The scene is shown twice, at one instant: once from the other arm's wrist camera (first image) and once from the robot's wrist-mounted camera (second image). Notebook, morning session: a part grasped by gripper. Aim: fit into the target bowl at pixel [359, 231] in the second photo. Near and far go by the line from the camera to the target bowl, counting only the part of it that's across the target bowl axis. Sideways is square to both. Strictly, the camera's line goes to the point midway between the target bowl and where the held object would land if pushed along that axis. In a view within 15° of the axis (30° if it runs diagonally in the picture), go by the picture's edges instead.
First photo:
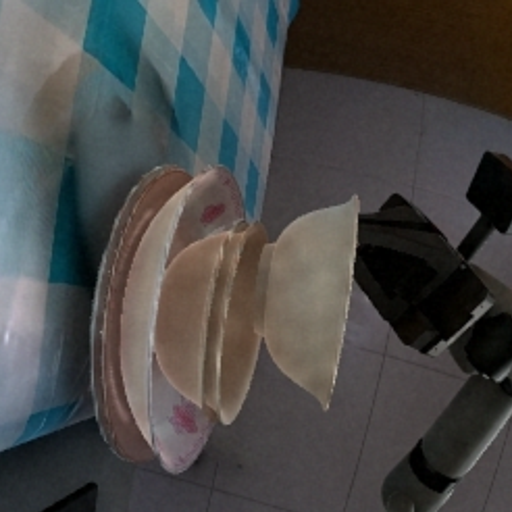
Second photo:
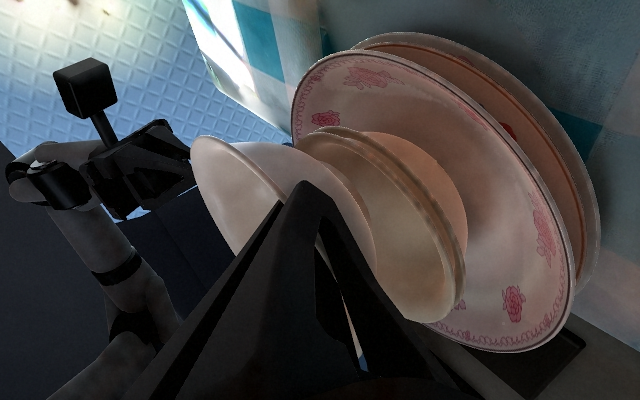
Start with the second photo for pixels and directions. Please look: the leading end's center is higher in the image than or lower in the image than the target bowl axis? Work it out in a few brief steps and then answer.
Leading end at (335, 203), target bowl at (359, 231)
Gap along the axis ≈ 6.2 mm
Pushed straight in, it lands at (344, 196)
Its miss has a component of 37.0 px up in the image
Scale that way ≈ 1.96 px/mm
Offset = 37.0 / 1.96 = 18.9 mm
So: higher
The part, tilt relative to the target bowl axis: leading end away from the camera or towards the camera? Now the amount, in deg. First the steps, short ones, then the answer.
If it were straight, the part would be seen about 66° from end-on
It's seen about 62° from end-on
Its tail end leans 66 - 62 = 4° towards the camera, so its leading end points away from the camera
So: away, 4 deg
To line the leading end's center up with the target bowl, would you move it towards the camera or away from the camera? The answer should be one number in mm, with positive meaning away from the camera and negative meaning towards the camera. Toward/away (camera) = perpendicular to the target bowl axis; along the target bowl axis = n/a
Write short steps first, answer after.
The second photo: leading end at (335, 203), target bowl at (359, 231)
The first photo: leading end at (261, 288), target bowl at (247, 322)
Let g be the gap along the axis, d the offset away from the second photo's camera, and s the offset downward in the second photo
s ≈ -18.9 mm
In the second photo it looks 0.6 mm out along the axis: 0.91 g + 0.42 d + 0.02 s = 0.6
In the first photo it looks -19.6 mm across the axis (down is positive): 0.83 d + 0.56 s = -19.6
Solving: g = 6.1 mm, d = -10.9 mm
So: 10.9
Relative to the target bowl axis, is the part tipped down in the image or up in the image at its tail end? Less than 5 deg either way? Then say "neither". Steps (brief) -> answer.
Leading end at (335, 203)
10 mm back along its center line: (320, 214)
If it were straight, that would be at (319, 214)
The difference has a component of 0.3 px down in the image
At about 2.07 px/mm, that's 0.3 / 2.07 = 0.1 mm
Its tail end leans asin(0.1 / 10) = 1° that way, so its leading end points up in the image
So: neither
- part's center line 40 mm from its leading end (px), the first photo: (337, 302)
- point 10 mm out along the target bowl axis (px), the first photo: (264, 326)
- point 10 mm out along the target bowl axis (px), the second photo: (345, 242)
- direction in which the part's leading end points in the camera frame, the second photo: [0.73, -0.52, 0.44]
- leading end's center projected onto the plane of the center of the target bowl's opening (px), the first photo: (249, 286)
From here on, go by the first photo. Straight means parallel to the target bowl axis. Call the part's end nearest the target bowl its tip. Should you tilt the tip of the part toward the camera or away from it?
away
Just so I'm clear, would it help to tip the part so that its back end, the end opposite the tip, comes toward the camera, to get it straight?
Yes
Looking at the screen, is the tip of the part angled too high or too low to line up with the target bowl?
Too low
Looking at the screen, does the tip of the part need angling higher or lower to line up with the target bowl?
Higher
